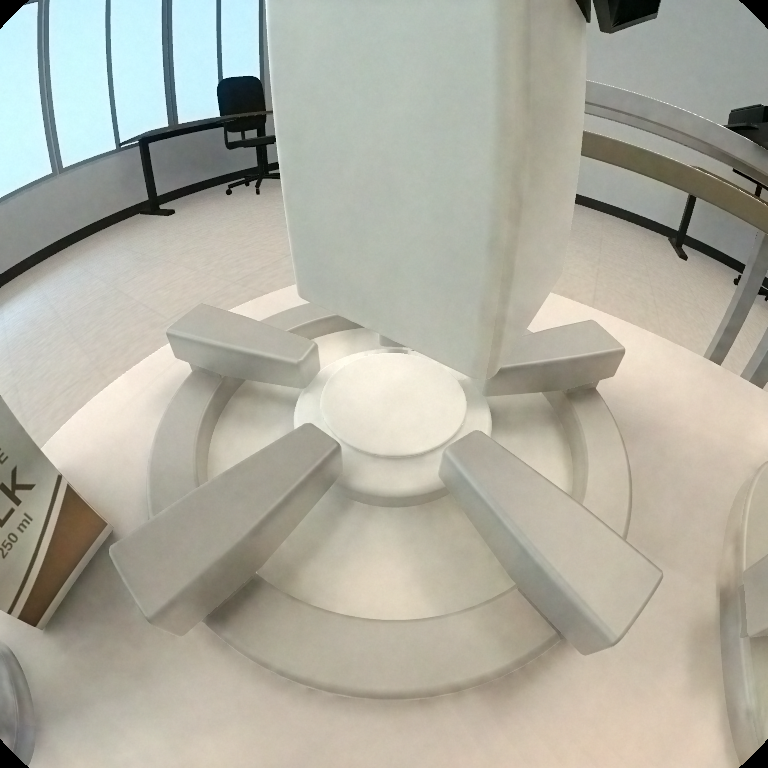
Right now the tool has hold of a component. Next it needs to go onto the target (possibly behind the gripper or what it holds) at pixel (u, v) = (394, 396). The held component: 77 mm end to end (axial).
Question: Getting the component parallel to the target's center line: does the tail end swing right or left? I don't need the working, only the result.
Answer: Right

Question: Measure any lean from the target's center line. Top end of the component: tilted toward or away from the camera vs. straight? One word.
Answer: toward

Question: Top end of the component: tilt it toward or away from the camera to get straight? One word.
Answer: away

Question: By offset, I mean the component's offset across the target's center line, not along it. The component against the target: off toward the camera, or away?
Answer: toward the camera

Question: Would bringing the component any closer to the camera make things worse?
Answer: Yes
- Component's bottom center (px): (439, 277)
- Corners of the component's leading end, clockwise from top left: (292, 296), (411, 221), (564, 270), (487, 388)
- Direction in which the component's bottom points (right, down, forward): [0.06, 0.65, 0.75]

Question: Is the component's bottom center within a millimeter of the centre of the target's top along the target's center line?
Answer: No
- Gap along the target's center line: 35 mm
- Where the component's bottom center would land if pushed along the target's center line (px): (421, 421)
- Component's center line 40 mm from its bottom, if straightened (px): (457, 31)
